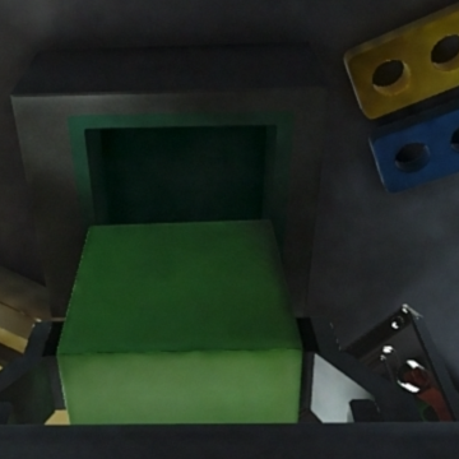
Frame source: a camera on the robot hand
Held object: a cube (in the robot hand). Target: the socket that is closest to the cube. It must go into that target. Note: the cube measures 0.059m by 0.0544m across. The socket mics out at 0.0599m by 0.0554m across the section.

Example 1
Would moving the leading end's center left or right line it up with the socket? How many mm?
1 mm left

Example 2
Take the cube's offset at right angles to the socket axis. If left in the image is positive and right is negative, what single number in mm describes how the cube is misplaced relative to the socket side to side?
-1 mm

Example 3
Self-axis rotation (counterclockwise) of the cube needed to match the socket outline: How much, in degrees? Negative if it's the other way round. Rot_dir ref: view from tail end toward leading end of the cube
-1

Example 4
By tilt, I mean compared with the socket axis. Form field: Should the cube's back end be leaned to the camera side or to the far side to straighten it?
The back end should be leaned 4° to the far side.

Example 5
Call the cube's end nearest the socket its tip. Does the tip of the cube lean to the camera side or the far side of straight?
It leans to the far side, by 4°.

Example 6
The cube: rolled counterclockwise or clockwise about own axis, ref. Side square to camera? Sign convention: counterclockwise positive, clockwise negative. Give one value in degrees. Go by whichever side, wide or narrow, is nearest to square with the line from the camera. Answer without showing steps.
+2

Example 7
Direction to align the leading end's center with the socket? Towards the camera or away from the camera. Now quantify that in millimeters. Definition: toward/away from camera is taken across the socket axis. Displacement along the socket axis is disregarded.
29 mm towards

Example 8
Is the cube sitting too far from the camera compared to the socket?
Yes

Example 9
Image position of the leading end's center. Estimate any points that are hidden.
(182, 289)

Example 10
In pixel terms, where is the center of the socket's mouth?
(181, 202)

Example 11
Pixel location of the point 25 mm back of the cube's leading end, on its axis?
(182, 338)

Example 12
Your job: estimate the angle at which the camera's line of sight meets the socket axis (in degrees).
32

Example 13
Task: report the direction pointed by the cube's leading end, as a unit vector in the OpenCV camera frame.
[0.04, -0.48, 0.88]

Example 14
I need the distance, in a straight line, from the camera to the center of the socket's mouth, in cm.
20.6 cm

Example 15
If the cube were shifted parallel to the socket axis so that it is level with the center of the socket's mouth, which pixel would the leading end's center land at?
(183, 270)
